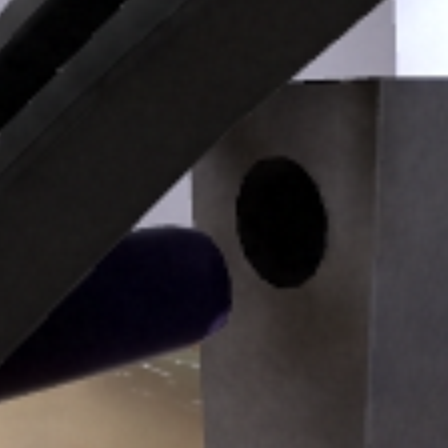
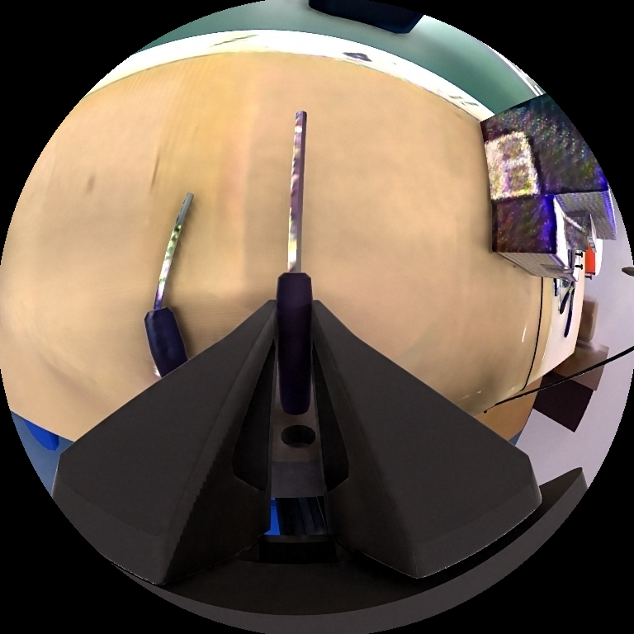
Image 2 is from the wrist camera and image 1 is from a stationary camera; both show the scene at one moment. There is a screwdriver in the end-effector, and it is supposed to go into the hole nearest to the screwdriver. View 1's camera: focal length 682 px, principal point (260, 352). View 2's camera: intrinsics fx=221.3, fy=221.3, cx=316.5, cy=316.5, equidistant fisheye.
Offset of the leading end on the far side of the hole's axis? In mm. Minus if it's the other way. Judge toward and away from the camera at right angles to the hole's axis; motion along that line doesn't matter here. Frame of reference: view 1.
0.6

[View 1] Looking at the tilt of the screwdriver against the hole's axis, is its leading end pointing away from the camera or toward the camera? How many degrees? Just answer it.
toward, 0.5°

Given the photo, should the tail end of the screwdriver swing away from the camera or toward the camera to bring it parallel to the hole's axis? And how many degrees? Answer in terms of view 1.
toward, 0.5°
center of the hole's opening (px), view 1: (278, 224)
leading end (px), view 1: (205, 280)
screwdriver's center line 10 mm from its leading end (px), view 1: (125, 299)
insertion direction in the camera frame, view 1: [0.74, -0.24, 0.63]
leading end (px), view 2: (295, 409)
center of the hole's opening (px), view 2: (298, 435)
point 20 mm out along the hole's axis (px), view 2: (296, 398)
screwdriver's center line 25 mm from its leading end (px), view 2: (294, 355)
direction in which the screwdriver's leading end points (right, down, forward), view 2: [-0.02, 0.98, 0.18]
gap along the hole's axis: 11.4 mm
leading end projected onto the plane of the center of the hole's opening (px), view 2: (296, 429)
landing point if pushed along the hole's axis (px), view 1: (282, 263)

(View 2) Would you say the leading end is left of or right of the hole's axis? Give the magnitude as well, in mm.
left, 0.6 mm

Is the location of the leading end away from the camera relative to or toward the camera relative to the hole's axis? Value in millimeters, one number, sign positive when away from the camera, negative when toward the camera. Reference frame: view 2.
4.5

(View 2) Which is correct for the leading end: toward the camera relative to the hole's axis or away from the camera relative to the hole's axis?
away
